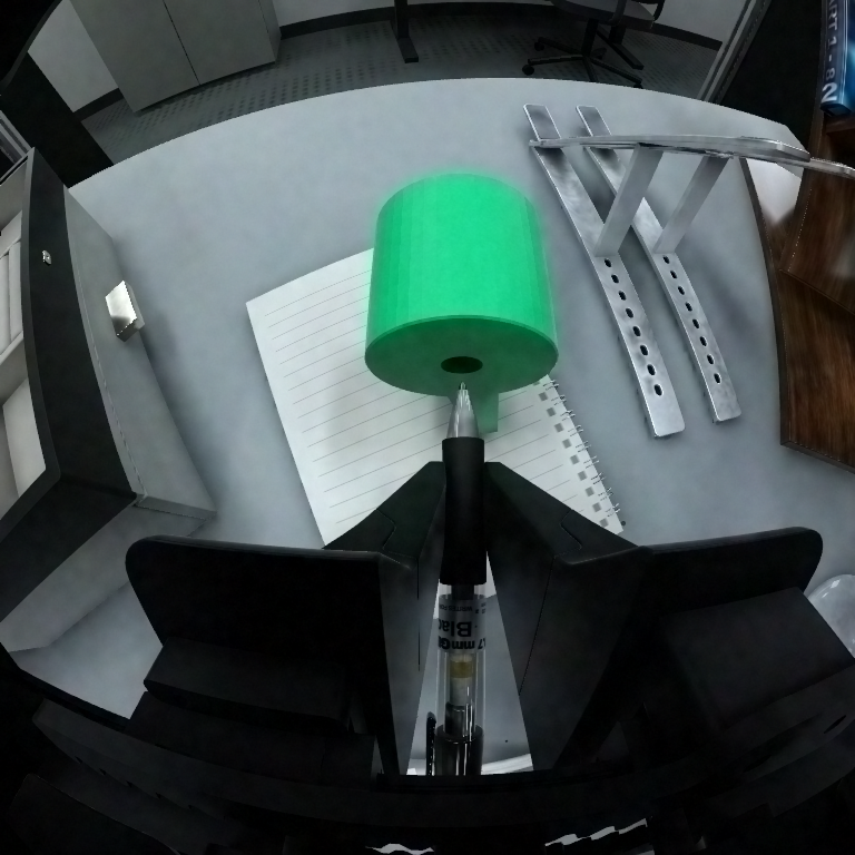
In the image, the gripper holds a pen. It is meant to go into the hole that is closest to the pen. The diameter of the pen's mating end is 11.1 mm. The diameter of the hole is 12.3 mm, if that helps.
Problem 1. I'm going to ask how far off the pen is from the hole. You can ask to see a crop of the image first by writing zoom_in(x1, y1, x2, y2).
zoom_in(380, 310, 620, 550)
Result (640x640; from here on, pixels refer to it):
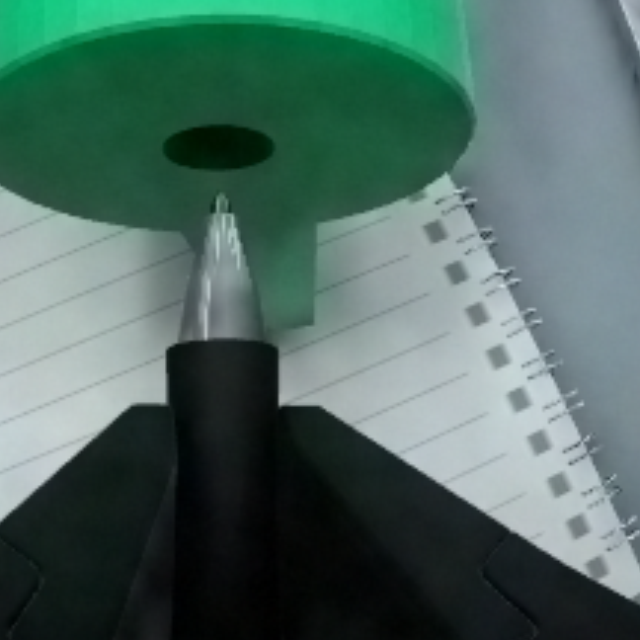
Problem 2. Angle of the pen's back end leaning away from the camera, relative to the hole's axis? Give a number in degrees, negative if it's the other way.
1
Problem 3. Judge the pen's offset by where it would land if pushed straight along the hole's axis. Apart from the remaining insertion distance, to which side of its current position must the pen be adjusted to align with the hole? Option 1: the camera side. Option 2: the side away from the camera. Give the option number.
2
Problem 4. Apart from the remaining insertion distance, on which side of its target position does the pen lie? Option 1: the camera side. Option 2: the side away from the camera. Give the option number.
1
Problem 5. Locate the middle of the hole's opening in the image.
(218, 148)
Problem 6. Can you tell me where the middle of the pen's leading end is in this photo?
(220, 190)
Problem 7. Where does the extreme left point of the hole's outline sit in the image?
(161, 149)
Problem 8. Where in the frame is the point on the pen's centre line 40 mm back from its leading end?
(222, 589)
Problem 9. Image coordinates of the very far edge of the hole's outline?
(218, 170)
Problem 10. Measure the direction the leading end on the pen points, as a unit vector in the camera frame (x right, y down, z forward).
[0.01, -0.97, 0.25]
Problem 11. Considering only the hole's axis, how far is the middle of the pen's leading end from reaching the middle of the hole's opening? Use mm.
6.7 mm
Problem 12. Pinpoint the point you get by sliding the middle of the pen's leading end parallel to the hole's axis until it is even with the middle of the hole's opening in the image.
(219, 131)
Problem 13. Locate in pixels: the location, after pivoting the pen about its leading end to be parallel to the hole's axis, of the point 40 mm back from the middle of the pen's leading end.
(224, 589)
